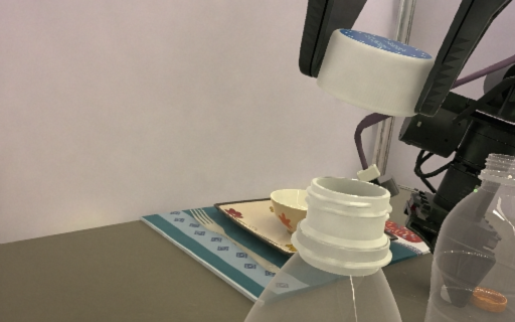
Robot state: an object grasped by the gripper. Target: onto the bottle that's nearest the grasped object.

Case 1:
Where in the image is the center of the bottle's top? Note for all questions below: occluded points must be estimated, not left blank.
[350, 185]

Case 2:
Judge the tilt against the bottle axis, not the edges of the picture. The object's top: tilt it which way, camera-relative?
Away from the camera.

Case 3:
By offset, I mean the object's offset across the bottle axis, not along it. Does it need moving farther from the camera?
Yes.

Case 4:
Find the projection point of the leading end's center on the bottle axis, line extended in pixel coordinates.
[365, 94]

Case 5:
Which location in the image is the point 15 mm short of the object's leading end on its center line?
[384, 45]

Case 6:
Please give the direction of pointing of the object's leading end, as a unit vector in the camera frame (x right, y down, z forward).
[-0.23, 0.87, 0.43]

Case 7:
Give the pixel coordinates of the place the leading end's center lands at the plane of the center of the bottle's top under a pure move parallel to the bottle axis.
[351, 190]

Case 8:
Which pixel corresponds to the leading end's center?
[366, 95]

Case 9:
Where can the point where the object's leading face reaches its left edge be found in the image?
[316, 80]

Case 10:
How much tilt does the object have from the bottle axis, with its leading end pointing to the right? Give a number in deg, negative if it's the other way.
-10
